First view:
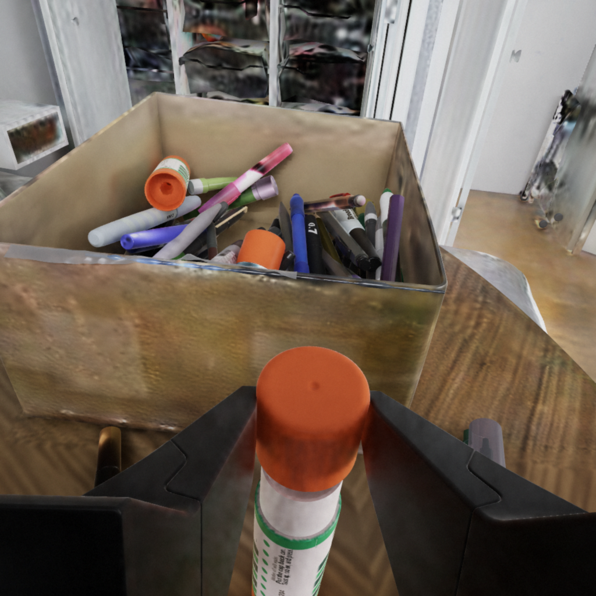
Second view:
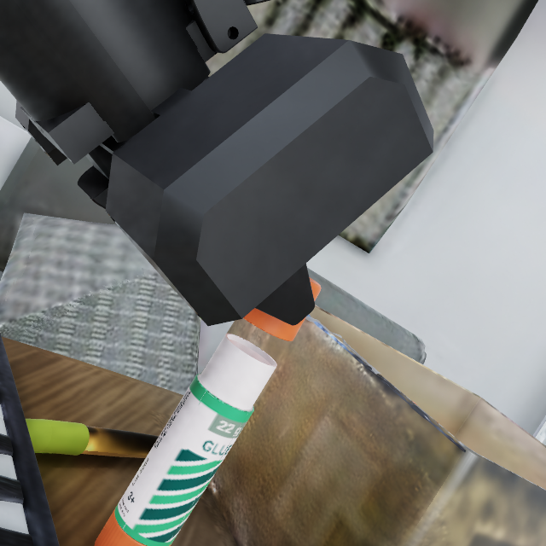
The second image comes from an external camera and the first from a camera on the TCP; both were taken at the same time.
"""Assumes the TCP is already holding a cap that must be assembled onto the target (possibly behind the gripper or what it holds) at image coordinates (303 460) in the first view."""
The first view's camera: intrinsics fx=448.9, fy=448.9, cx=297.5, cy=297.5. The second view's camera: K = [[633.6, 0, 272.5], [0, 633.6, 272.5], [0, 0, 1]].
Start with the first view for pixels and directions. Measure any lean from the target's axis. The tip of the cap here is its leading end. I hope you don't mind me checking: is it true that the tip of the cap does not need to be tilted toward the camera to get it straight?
No

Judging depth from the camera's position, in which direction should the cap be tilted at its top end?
Away from the camera's position

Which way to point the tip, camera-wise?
Toward the camera.

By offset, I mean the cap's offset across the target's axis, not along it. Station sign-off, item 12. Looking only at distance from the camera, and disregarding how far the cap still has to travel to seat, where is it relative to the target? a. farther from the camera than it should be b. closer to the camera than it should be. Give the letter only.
b

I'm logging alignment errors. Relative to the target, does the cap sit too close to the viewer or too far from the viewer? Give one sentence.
It sits too close to the viewer.
